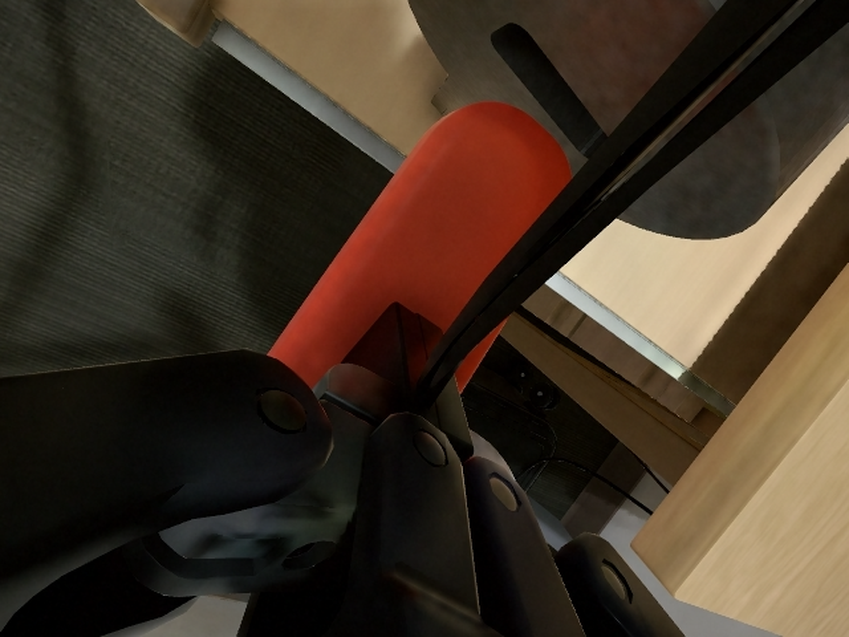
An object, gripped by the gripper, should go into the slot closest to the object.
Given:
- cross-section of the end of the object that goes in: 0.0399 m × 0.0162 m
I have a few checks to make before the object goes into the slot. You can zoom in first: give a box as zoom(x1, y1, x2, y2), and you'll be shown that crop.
zoom(320, 0, 730, 410)
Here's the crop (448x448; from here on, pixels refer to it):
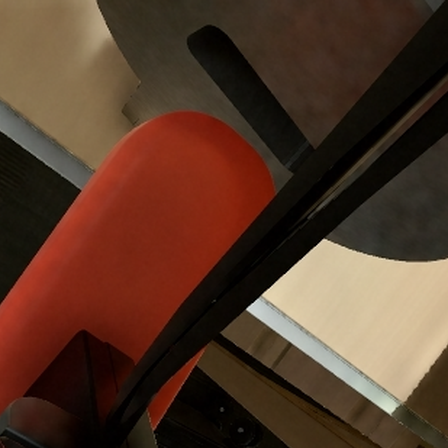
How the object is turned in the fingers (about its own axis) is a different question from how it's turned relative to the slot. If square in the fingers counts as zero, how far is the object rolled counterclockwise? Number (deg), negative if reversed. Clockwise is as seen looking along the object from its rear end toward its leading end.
1
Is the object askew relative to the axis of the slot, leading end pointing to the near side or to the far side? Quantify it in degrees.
far side, 1°
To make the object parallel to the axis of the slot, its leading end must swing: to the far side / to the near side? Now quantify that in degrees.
near side, 1°
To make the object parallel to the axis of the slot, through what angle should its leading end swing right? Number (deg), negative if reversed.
7
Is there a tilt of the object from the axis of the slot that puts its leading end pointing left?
yes
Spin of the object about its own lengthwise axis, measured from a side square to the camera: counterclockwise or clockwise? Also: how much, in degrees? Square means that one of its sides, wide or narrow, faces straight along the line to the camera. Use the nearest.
clockwise, 19°
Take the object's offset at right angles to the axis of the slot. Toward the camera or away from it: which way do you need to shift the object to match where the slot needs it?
Away
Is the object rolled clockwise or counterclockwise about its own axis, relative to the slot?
counterclockwise
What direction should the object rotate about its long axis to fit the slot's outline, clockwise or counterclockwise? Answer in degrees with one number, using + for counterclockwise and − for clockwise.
-2
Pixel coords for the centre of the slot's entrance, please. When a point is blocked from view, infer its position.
[259, 109]
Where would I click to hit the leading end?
[230, 139]
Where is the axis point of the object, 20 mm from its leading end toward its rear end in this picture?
[176, 221]
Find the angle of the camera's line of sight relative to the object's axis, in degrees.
69°
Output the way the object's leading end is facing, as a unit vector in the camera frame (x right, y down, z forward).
[0.55, -0.83, -0.07]
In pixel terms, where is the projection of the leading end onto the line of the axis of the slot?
[226, 147]
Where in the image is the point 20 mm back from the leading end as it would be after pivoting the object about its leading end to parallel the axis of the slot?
[166, 214]
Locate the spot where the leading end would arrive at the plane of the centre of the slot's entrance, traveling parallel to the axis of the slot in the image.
[265, 98]
